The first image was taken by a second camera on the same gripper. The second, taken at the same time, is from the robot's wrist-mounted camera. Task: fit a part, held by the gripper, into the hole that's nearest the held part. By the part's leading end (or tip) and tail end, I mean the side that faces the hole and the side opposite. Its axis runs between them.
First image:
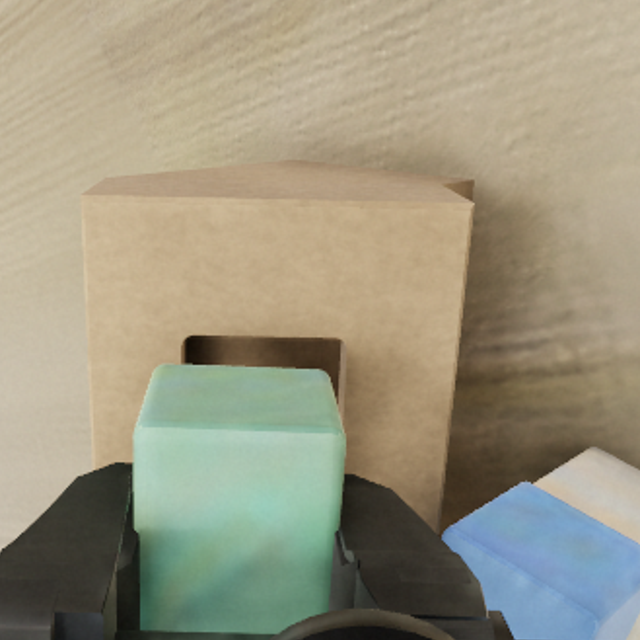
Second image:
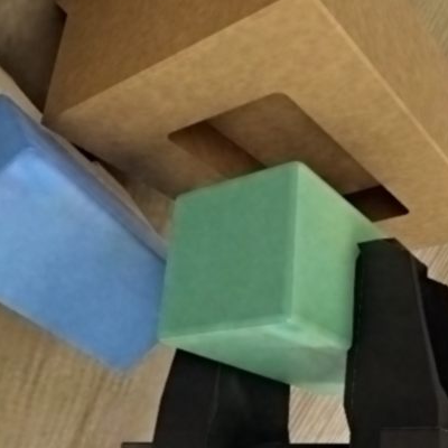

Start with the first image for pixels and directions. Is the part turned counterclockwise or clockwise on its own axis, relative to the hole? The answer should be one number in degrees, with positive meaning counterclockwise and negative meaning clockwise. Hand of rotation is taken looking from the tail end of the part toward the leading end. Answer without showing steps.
-1.0
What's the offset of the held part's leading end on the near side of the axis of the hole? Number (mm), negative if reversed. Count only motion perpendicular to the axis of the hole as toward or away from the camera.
0
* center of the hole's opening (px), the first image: (260, 488)
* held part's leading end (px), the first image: (236, 524)
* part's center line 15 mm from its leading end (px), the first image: (235, 566)
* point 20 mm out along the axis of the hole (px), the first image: (261, 535)
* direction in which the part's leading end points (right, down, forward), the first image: [0.01, -0.37, 0.93]
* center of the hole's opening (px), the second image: (300, 178)
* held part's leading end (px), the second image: (313, 233)
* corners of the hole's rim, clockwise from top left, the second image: (163, 136), (279, 88), (412, 213), (313, 236)
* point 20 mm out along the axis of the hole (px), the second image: (296, 256)
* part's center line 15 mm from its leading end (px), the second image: (311, 298)
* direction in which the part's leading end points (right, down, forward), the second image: [0.05, -0.92, 0.39]
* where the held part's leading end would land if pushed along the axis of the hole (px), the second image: (315, 172)
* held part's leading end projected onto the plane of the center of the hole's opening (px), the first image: (237, 488)
